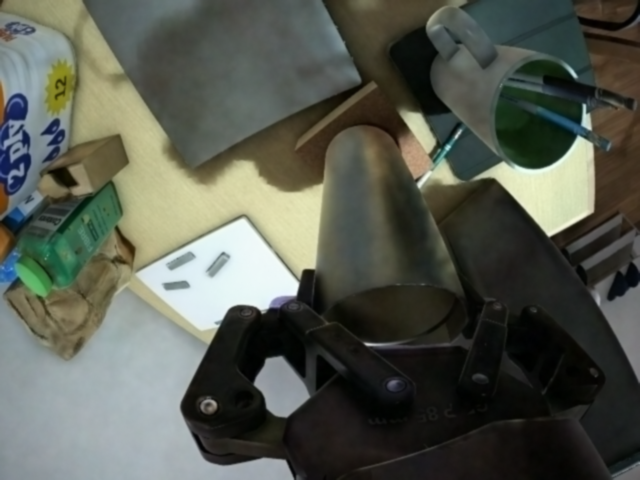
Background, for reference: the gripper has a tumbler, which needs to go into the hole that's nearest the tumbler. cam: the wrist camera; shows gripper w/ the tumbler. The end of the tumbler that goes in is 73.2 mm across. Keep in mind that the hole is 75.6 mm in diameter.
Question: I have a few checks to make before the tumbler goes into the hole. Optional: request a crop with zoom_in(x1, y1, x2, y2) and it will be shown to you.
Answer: zoom_in(160, 50, 510, 400)
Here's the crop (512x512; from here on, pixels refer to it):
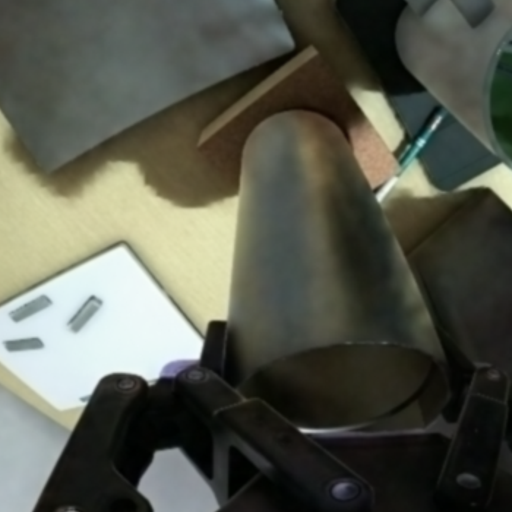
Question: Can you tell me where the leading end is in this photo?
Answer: (296, 159)
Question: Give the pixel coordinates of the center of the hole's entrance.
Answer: (302, 155)
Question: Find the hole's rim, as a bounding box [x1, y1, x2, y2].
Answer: [250, 106, 353, 200]
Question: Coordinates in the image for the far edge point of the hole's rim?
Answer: (311, 199)
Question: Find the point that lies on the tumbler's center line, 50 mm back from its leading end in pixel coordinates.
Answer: (303, 197)
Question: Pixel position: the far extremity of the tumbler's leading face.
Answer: (305, 203)
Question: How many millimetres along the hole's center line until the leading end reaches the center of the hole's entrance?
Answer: Hard to tell at this size: roughly 12 to 45 mm. A closer look would help.
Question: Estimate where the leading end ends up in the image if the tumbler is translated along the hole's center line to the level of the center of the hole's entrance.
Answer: (293, 147)
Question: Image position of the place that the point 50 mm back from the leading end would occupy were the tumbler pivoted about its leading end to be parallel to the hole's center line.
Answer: (303, 195)
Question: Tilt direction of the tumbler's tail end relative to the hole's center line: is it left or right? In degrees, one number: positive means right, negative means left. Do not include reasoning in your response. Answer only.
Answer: 0
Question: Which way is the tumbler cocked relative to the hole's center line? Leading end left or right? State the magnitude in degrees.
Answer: 0°
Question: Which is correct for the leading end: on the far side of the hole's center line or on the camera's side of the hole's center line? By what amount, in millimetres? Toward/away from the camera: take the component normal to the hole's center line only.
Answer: camera's side, 7.5 mm
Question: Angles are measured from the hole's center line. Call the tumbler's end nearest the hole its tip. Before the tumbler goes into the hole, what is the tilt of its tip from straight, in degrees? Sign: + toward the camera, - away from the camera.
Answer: +2°
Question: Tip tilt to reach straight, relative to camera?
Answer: 2° away from the camera.
